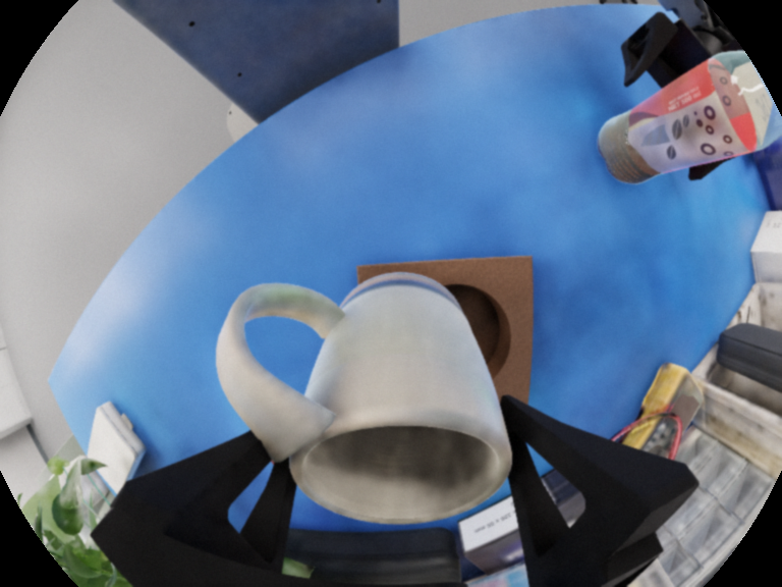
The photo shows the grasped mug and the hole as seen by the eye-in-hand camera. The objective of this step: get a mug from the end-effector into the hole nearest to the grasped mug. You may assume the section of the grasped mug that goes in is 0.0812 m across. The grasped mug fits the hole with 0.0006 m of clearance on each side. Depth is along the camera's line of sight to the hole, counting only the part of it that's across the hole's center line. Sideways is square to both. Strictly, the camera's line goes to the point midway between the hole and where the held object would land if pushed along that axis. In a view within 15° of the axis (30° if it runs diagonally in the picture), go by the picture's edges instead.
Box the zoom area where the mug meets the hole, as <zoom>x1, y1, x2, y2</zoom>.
<zoom>170, 80, 610, 520</zoom>
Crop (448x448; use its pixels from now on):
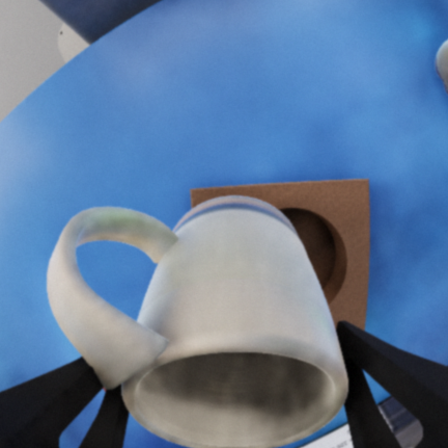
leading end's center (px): [234, 261]
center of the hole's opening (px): [290, 268]
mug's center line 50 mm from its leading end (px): [236, 315]
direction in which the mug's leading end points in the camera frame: [0.01, -0.36, 0.93]
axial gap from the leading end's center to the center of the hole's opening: 23.8 mm
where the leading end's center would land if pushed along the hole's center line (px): [234, 251]

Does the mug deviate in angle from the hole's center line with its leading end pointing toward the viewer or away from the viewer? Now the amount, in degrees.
toward, 14°

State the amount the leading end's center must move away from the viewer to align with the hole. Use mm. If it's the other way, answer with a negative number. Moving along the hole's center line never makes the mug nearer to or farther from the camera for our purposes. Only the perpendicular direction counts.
+24.2

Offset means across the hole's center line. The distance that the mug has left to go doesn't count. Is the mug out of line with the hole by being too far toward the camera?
Yes
